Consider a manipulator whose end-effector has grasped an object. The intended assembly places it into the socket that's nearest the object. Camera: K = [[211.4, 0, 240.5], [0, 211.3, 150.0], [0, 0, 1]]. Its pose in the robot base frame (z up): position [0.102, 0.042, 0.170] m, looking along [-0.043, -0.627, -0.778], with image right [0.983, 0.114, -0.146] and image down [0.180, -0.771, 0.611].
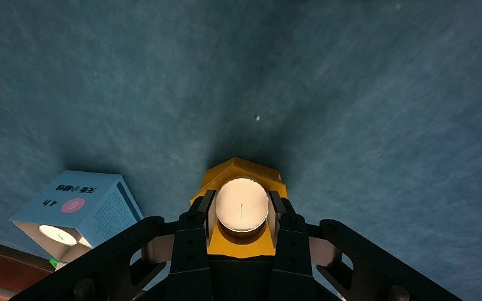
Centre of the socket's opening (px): (242, 219)
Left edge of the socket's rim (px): (216, 219)
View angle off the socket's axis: 20 degrees
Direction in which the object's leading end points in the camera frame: [0.01, -0.02, 1.00]
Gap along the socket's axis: 5 mm
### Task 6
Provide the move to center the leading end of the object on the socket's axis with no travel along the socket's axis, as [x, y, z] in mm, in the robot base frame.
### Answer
[3.1, -13.7, 10.2]
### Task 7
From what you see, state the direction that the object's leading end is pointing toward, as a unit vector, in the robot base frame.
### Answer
[-0.04, -0.61, -0.79]
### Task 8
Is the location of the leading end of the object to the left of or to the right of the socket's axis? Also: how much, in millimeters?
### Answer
0 mm
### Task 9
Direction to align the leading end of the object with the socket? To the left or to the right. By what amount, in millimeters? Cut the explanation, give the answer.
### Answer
0 mm
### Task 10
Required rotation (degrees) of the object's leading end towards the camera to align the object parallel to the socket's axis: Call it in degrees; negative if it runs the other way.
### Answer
1
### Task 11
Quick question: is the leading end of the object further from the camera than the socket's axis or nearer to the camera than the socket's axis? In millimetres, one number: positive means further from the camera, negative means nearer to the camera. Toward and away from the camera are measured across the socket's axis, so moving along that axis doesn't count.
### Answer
-17
